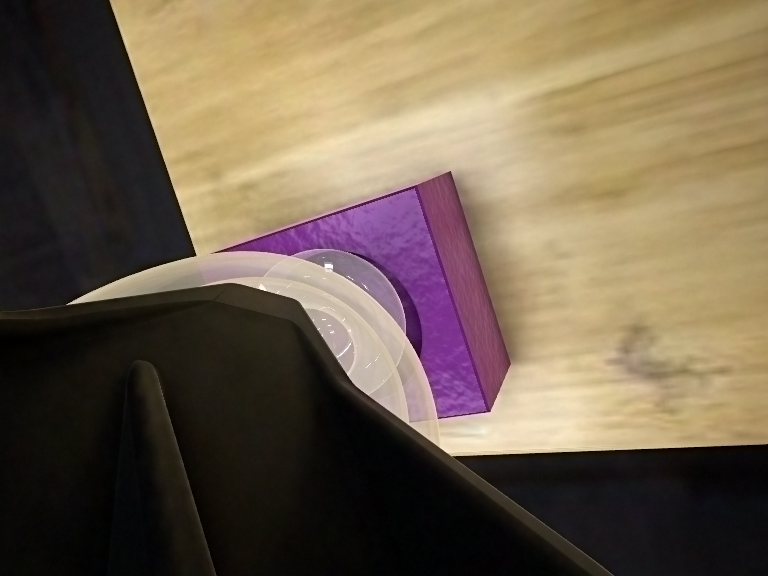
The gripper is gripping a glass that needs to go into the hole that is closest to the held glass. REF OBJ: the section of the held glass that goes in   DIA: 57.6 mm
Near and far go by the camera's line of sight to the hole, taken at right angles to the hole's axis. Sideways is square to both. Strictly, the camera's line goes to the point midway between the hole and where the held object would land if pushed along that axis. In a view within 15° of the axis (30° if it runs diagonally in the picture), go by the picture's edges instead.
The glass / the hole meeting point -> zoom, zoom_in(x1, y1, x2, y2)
zoom_in(150, 170, 510, 530)
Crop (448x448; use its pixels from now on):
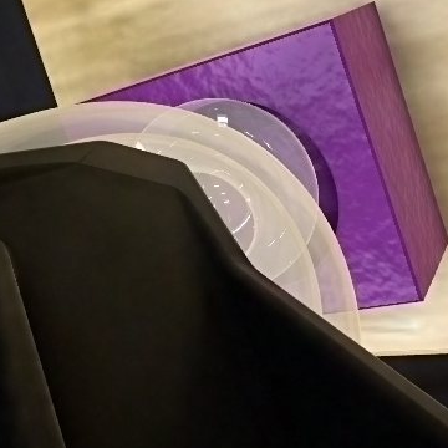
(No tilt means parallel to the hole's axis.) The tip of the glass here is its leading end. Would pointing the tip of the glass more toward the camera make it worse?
No
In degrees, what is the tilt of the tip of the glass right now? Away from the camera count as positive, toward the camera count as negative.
+14°
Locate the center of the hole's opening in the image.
(243, 197)
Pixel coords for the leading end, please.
(220, 194)
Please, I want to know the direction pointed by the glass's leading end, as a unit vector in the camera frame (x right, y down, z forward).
[0.11, -0.23, 0.97]
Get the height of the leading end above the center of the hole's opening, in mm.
8 mm
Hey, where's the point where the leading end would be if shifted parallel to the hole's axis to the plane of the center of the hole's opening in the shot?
(233, 185)
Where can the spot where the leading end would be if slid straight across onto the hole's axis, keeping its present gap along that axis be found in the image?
(231, 207)
